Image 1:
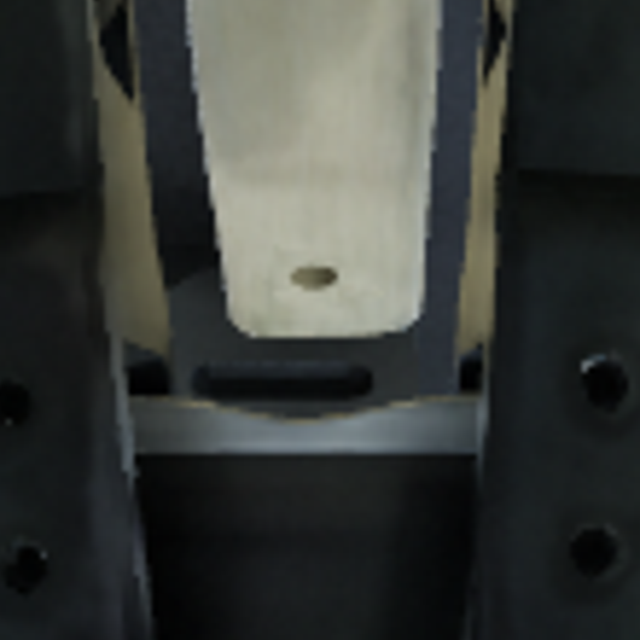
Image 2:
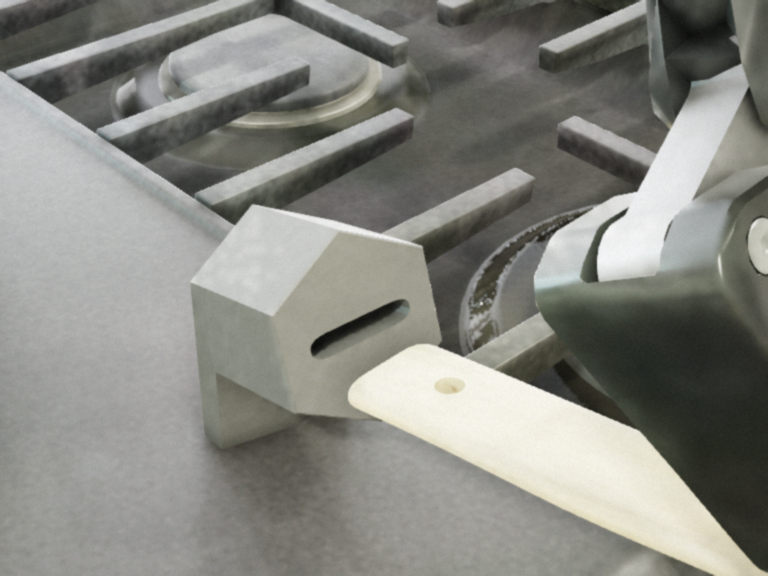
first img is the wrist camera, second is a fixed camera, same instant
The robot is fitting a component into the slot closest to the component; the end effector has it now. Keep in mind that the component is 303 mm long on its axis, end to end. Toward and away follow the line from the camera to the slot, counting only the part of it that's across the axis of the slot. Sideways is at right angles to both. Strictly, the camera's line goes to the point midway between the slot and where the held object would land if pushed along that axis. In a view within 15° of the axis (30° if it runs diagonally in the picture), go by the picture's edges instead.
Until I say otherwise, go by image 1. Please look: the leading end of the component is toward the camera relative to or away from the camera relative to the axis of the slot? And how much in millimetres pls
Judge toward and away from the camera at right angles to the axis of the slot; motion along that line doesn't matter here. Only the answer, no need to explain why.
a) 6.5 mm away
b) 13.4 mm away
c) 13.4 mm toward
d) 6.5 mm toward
a

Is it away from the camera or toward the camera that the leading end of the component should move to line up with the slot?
toward

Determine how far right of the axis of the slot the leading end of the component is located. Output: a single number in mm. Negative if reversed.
1.4

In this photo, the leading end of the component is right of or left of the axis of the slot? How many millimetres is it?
1.4 mm right

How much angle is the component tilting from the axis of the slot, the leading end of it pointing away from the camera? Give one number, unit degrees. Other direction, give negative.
-3

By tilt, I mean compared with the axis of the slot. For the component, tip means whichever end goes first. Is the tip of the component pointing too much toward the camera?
Yes
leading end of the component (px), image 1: (325, 321)
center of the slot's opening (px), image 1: (282, 381)
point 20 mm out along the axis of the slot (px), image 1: (303, 341)
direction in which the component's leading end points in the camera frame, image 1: [0.00, 0.65, 0.76]
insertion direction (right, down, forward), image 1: [-0.19, 0.51, 0.84]
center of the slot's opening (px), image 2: (361, 328)
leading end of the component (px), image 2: (384, 371)
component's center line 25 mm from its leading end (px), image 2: (473, 409)
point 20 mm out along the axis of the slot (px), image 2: (414, 349)
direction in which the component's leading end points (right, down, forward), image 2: [-0.73, -0.27, 0.63]
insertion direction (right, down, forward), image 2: [-0.57, -0.19, 0.80]
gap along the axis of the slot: 13.5 mm
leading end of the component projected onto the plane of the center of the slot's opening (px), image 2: (350, 356)
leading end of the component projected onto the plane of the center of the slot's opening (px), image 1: (310, 349)

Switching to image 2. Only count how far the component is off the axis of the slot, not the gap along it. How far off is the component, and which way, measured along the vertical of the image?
6.7 mm toward the bottom

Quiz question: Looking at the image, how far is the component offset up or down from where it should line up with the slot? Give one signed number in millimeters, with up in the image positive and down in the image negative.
-6.7 mm
